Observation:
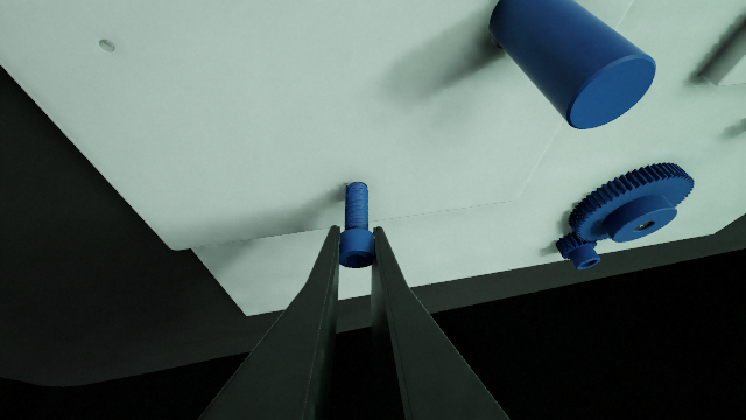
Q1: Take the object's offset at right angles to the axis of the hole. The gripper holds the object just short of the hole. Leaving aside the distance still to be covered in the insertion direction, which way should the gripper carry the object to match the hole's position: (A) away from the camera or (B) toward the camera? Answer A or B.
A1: A
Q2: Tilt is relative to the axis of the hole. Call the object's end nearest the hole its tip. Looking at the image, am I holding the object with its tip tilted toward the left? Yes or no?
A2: No
